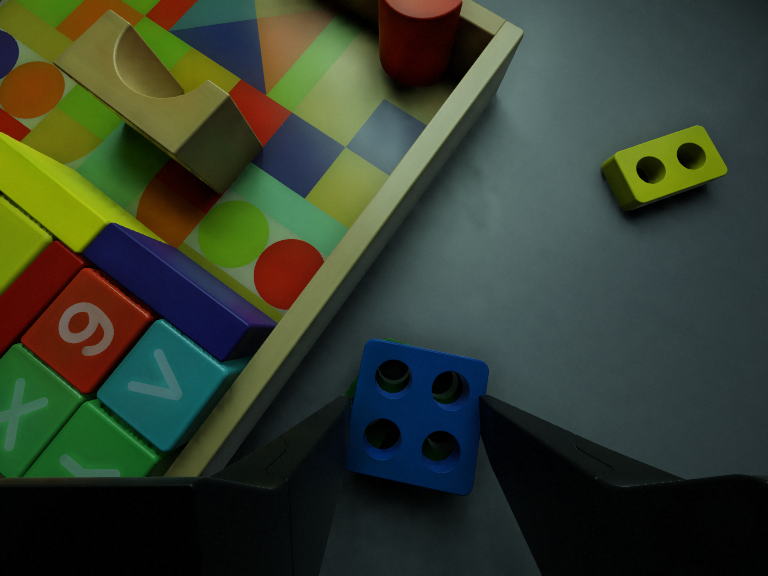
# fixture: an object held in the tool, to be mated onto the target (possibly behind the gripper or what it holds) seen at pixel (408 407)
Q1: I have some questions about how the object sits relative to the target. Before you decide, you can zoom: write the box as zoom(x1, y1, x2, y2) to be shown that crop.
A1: zoom(300, 260, 560, 520)
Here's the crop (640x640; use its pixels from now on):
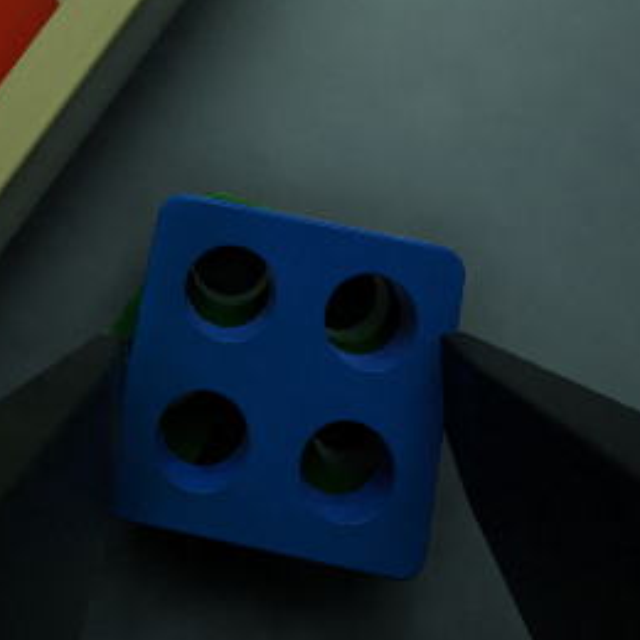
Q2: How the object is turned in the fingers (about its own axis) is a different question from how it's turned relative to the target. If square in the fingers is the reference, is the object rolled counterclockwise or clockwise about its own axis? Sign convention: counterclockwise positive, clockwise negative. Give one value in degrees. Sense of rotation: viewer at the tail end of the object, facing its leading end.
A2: -11.7
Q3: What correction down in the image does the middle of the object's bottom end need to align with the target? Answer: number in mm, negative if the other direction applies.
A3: 0.7
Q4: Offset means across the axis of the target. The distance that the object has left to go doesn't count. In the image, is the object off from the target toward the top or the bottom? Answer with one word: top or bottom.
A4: top
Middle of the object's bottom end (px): [281, 364]
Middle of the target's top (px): [266, 362]
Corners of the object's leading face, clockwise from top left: [166, 189], [449, 246], [405, 554], [105, 489]
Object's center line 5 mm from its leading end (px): [285, 373]
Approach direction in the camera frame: [0.00, 0.15, 0.99]
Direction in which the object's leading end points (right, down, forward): [0.00, 0.15, 0.99]
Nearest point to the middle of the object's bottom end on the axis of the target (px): [268, 369]
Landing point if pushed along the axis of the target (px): [278, 358]
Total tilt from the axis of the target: 0.3 degrees
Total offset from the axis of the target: 2.1 mm
